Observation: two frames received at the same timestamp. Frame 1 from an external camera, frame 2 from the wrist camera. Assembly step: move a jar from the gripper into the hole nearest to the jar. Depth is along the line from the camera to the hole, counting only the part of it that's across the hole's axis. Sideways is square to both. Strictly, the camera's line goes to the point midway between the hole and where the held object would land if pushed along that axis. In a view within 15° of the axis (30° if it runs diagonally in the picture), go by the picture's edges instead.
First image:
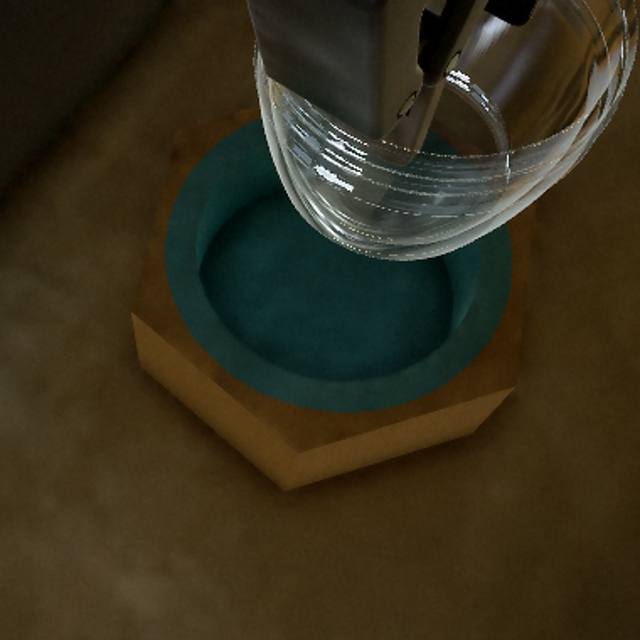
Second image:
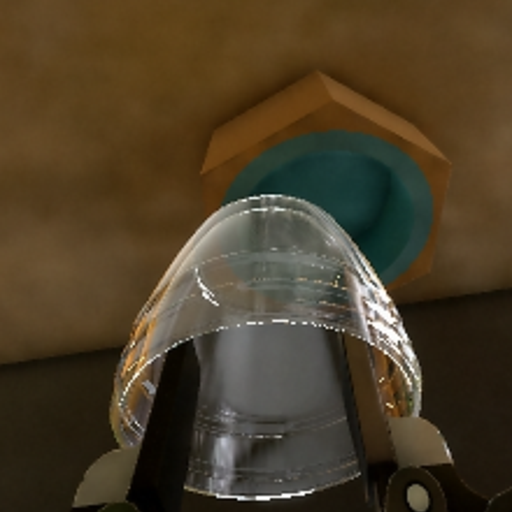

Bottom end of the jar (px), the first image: [391, 162]
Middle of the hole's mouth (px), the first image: [336, 248]
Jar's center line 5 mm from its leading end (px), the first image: [395, 152]
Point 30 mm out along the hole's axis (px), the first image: [350, 198]
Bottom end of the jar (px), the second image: [271, 256]
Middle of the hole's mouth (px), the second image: [327, 229]
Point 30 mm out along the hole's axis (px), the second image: [339, 278]
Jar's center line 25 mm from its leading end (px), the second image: [270, 303]
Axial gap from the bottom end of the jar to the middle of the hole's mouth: 12 mm
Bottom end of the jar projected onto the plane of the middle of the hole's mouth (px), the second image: [270, 237]
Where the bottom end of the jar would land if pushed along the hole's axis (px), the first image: [384, 183]
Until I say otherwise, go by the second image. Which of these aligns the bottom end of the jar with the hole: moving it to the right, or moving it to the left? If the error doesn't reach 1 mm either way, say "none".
Right
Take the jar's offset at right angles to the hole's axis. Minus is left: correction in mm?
26 mm
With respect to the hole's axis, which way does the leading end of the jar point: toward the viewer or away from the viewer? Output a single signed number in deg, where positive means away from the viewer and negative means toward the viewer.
+1
